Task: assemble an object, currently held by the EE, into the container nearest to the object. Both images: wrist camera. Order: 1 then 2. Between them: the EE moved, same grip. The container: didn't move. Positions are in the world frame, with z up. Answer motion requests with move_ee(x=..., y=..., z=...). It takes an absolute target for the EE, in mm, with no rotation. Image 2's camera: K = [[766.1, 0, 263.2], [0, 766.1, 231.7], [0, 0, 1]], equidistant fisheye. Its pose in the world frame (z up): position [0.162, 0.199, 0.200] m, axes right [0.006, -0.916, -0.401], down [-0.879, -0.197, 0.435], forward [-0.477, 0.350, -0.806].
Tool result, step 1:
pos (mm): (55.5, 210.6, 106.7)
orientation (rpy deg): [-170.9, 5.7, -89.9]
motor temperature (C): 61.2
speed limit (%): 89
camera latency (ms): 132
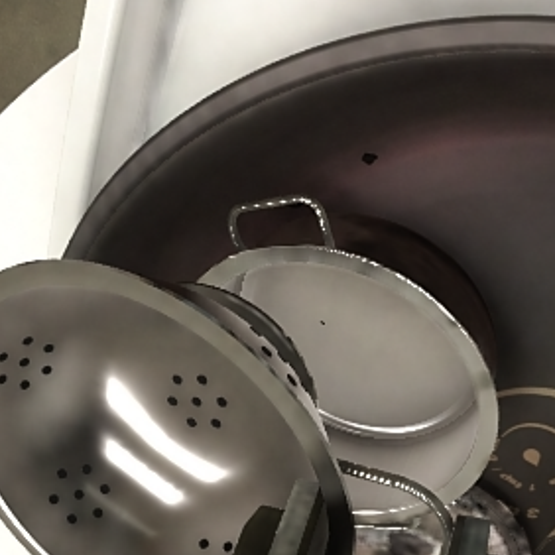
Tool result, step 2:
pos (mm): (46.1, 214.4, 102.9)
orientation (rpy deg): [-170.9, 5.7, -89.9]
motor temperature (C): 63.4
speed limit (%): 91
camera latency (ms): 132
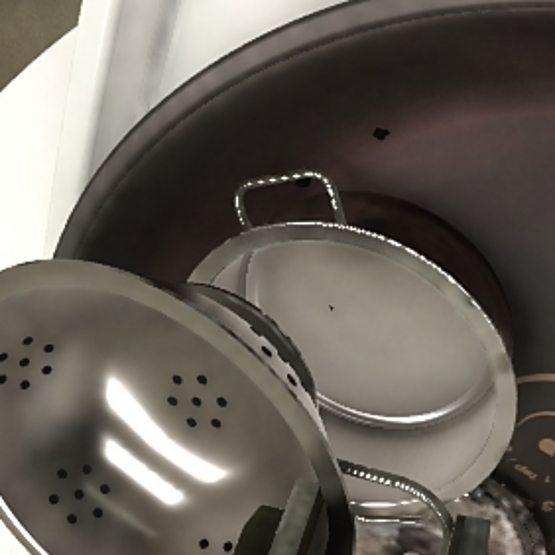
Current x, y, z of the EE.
(46.1, 214.4, 102.9)
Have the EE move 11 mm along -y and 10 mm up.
move_ee(x=46.1, y=203.4, z=112.9)
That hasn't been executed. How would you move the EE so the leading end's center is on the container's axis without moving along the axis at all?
move_ee(x=31.7, y=191.4, z=102.9)
